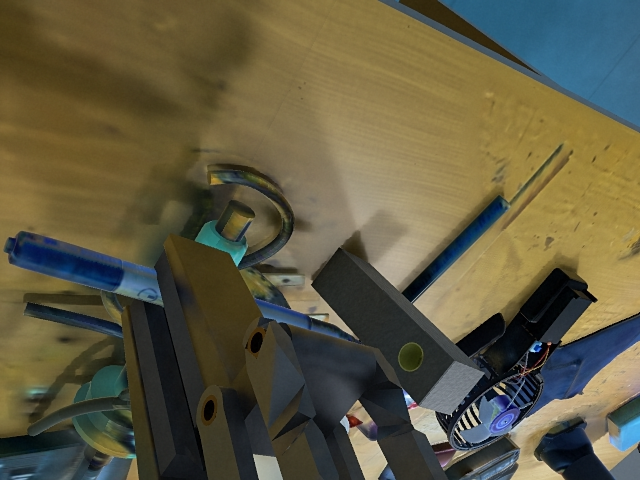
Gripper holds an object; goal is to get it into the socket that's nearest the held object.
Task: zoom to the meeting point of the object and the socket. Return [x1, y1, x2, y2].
[340, 310, 450, 420]
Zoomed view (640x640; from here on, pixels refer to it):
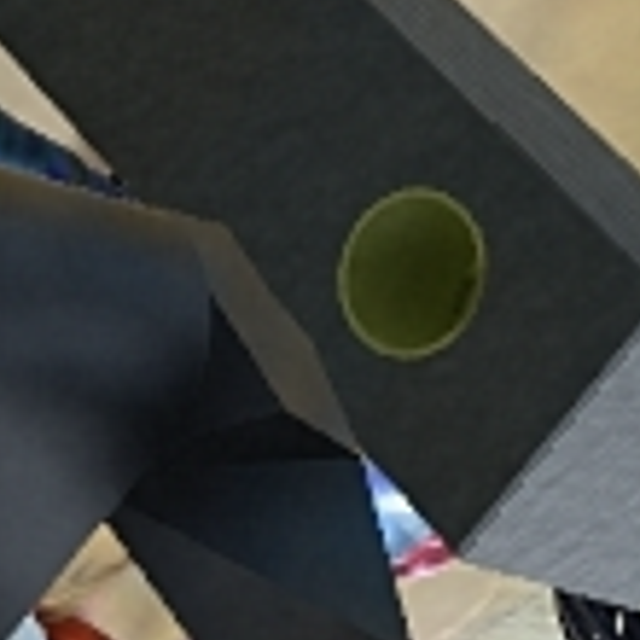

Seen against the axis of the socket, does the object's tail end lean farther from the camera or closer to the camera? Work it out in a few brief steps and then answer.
If it were straight, the object would be seen about 38° from end-on
It's seen about 49° from end-on
Its tail end leans 49 - 38 = 11° farther from the camera, so its leading end points closer to the camera
Answer: farther

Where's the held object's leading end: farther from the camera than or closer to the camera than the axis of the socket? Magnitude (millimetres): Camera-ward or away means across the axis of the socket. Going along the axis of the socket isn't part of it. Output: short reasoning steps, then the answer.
Leading end at [133, 208], socket at [411, 272]
Gap along the axis ≈ 19.6 mm
Pushed straight in, it lands at [301, 268]
Its miss has a component of 105.0 px farther from the camera
Scale that way ≈ 12.63 px/mm
Offset = 105.0 / 12.63 = 8.3 mm
Answer: farther, 8.3 mm
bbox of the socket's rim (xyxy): [345, 195, 478, 350]
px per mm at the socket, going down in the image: 15.3
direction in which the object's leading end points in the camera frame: [0.77, 0.31, 0.56]
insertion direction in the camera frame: [0.63, 0.33, 0.71]
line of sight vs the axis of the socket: 33°
